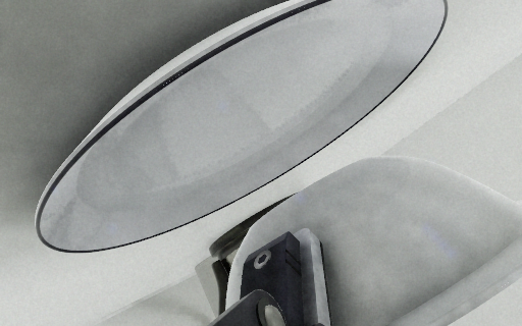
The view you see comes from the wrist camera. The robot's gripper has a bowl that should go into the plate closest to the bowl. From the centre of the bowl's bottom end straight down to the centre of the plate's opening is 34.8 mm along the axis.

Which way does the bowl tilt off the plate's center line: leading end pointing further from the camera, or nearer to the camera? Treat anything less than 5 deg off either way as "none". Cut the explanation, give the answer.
none
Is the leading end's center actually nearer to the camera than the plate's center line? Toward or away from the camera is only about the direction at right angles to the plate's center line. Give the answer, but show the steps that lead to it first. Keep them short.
Leading end at [312, 195], plate at [257, 146]
Gap along the axis ≈ 34.8 mm
Pushed straight in, it lands at [270, 126]
Its miss has a component of 9.9 px nearer to the camera
Scale that way ≈ 0.61 px/mm
Offset = 9.9 / 0.61 = 16.2 mm
Final answer: yes
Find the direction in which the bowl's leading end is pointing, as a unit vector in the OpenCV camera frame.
[-0.49, -0.84, 0.24]
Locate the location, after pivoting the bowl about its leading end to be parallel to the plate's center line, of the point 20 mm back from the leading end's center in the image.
[338, 238]
